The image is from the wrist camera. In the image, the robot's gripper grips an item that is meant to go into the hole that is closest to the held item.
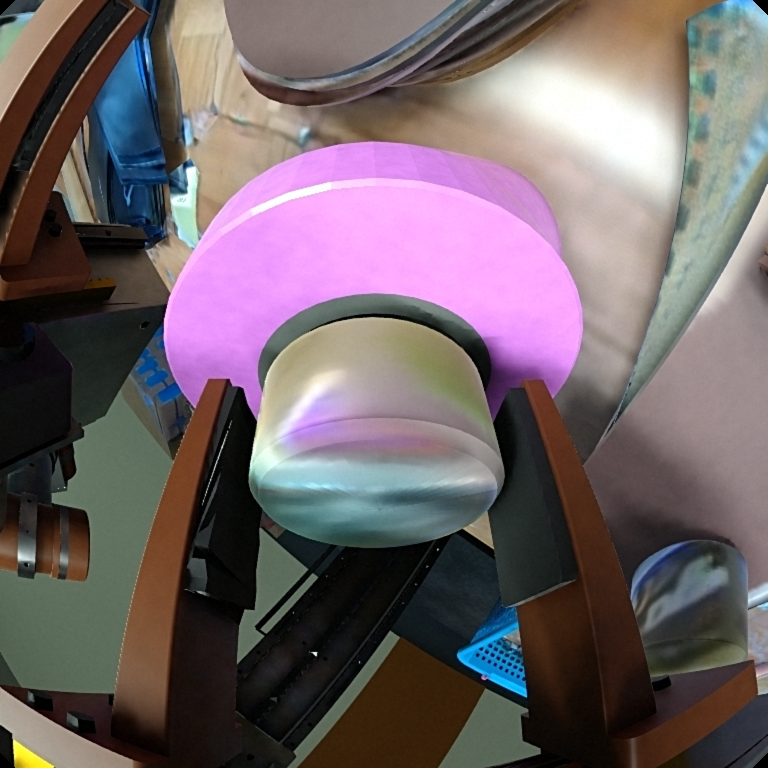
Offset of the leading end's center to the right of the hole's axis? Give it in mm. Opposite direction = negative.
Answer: -1

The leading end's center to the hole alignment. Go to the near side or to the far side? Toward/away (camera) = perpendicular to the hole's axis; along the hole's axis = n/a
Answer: far side

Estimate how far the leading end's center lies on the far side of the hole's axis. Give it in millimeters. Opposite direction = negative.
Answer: -9

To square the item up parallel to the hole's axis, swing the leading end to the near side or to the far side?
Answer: near side

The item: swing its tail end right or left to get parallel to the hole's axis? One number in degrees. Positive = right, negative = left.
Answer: 0.3

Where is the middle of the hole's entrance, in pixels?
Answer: (375,388)

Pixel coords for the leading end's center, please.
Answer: (374,410)

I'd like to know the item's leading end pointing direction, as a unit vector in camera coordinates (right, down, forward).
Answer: [-0.04, -0.72, 0.69]

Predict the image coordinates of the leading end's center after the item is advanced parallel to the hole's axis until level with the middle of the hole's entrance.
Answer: (372,366)
